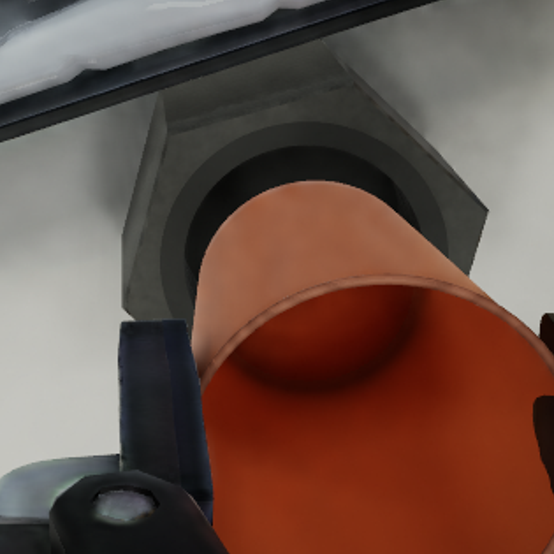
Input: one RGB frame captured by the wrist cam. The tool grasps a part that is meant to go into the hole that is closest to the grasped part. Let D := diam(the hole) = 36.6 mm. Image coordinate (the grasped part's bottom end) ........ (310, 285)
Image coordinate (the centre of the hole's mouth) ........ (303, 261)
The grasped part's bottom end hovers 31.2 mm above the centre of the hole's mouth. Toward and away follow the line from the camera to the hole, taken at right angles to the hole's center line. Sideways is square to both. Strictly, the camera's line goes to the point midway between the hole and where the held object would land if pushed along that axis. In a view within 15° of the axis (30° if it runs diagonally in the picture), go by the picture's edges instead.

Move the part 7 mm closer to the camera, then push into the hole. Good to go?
No. That move goes the wrong way. Swing the part's rear end 2.4° closer to the camera, pivoting on its leading end. Shift the part 7 mm farther from the camera. Then guide it straight in.

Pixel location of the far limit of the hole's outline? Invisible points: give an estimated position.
(343, 367)

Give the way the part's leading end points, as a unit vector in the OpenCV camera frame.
[0.04, -0.22, 0.97]

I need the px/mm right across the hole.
6.6

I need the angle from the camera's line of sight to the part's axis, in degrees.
21.8°

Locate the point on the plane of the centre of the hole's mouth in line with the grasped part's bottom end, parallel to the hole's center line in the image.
(285, 221)

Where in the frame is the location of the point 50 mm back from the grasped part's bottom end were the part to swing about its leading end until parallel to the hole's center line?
(369, 442)
